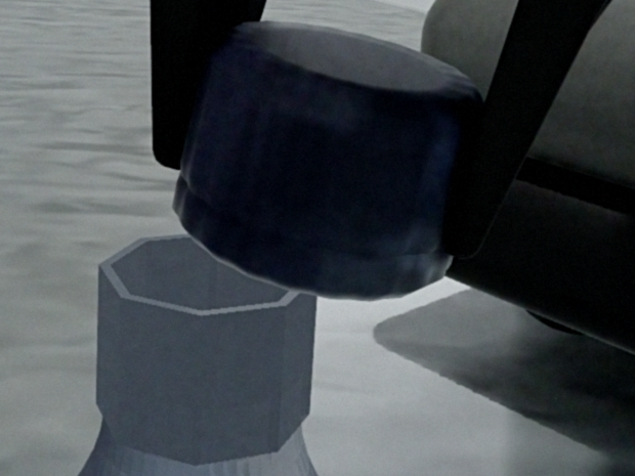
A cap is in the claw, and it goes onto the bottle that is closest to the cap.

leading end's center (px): [308, 243]
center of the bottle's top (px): [208, 269]
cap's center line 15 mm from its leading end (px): [335, 129]
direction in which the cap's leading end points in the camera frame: [-0.22, 0.94, 0.25]
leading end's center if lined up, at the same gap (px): [211, 200]
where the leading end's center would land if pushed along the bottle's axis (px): [303, 318]
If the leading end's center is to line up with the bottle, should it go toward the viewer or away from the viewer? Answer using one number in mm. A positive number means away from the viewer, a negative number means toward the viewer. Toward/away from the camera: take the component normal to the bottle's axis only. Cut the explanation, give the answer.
14
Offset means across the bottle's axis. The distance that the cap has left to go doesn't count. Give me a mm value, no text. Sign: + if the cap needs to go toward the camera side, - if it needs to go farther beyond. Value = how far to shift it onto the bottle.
-14
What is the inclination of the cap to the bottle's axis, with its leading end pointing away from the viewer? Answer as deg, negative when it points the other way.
1
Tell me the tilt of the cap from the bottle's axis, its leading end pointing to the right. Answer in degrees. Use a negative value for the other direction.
-9
